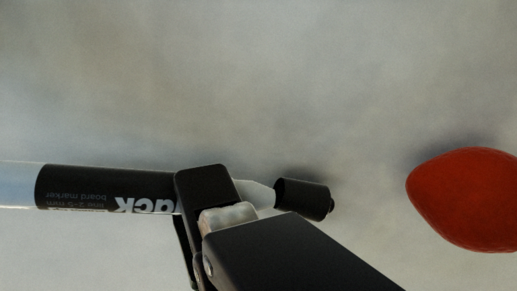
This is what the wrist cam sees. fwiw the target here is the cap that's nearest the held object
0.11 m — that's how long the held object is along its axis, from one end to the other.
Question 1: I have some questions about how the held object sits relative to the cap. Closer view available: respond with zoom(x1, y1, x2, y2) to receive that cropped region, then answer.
zoom(230, 160, 330, 260)
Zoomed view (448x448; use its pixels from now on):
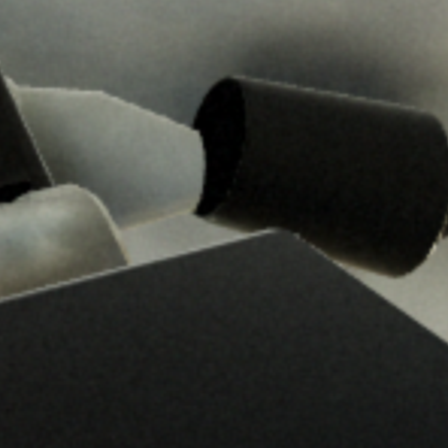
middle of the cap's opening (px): x=214, y=146
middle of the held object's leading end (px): x=193, y=170
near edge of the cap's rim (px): x=242, y=152
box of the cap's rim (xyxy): [184, 78, 246, 215]
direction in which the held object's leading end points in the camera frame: [0.97, 0.09, 0.22]
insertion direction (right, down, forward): [0.92, 0.26, 0.30]
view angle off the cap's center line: 67°
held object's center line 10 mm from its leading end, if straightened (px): x=100, y=148
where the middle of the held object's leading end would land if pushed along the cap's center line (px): x=231, y=179
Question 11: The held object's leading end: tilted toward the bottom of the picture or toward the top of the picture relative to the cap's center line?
up
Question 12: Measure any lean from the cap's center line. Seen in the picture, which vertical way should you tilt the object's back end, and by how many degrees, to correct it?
Up, 10°
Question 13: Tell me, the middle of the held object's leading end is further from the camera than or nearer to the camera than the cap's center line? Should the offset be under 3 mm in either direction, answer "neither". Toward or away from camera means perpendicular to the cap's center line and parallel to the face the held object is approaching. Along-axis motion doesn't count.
nearer
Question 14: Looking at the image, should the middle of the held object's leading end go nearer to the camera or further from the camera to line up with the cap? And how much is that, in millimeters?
6.0 mm further
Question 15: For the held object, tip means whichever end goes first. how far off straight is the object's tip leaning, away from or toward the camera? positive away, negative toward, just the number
-6°
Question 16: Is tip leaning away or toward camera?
toward
